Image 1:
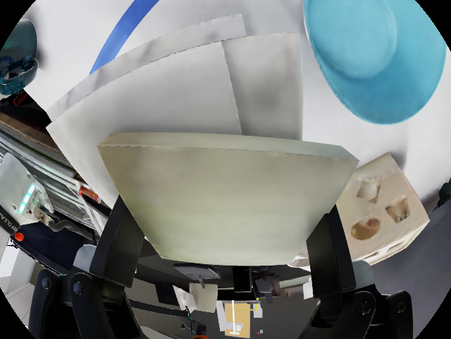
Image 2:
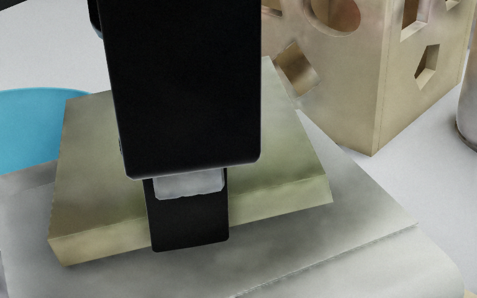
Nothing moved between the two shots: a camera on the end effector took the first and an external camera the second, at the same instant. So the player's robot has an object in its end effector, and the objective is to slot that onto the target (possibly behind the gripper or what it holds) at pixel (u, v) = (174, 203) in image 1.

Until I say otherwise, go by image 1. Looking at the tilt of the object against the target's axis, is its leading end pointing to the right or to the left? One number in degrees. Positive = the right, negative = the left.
0

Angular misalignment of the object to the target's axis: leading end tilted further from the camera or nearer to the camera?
Further

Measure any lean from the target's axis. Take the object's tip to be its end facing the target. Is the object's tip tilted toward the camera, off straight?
No.

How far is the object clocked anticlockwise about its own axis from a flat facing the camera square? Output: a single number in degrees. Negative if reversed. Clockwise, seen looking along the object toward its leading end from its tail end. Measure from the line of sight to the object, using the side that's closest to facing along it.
1

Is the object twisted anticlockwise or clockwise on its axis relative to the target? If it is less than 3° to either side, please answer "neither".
Clockwise

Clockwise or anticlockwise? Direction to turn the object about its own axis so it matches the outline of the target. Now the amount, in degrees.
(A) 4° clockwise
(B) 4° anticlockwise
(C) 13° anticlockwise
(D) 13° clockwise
C

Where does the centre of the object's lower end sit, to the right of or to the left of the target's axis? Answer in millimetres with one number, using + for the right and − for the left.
23
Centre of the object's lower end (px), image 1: (224, 215)
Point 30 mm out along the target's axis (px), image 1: (159, 267)
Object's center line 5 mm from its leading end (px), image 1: (224, 225)
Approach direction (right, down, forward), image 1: [0.04, -0.70, 0.71]
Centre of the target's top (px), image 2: (194, 209)
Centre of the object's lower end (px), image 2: (187, 156)
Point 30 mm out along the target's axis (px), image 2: (184, 128)
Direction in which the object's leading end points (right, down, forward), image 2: [0.13, 0.80, 0.58]
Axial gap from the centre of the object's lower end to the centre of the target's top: 4 mm
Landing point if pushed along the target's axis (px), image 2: (188, 165)
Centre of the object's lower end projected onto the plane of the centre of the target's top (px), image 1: (225, 208)
